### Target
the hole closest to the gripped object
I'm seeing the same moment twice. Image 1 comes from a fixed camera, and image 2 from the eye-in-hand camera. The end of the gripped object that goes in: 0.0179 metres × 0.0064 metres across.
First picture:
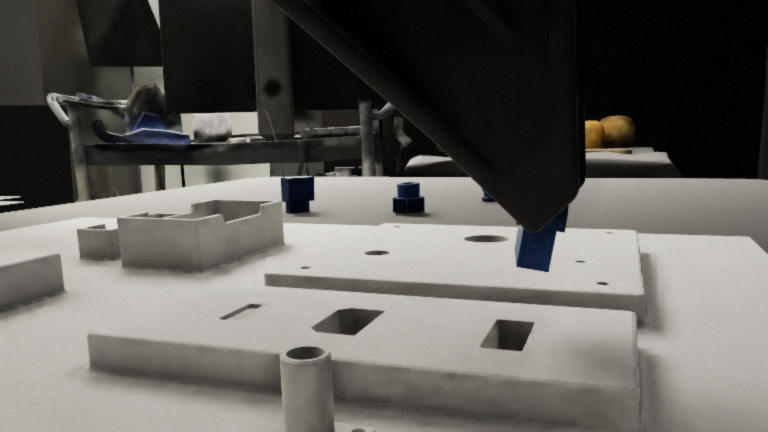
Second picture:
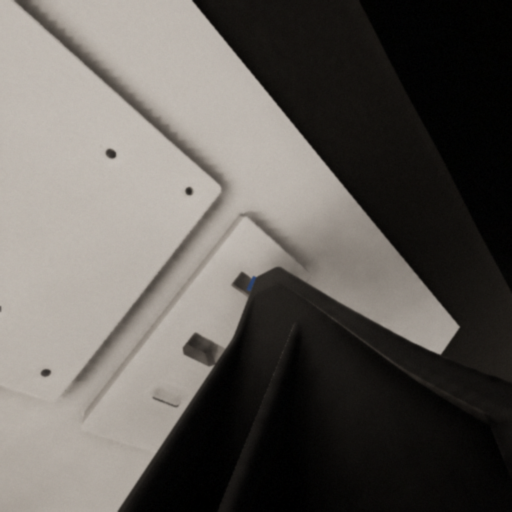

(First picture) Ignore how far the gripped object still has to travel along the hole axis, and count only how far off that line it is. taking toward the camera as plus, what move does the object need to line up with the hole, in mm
+2.3 mm

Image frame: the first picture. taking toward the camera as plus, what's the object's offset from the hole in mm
-2.3 mm

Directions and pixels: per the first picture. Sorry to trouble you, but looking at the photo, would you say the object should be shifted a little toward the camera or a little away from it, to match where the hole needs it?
toward

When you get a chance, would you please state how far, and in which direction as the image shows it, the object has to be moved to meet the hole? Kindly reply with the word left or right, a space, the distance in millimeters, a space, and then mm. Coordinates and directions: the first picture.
left 4.5 mm

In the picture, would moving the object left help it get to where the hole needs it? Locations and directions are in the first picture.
Yes

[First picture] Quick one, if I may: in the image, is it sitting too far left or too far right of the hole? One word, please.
right

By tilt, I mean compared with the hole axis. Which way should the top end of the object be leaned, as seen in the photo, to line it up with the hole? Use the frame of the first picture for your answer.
Left

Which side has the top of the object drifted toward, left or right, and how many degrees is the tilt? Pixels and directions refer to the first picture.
Right, 9°

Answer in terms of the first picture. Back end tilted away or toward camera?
toward
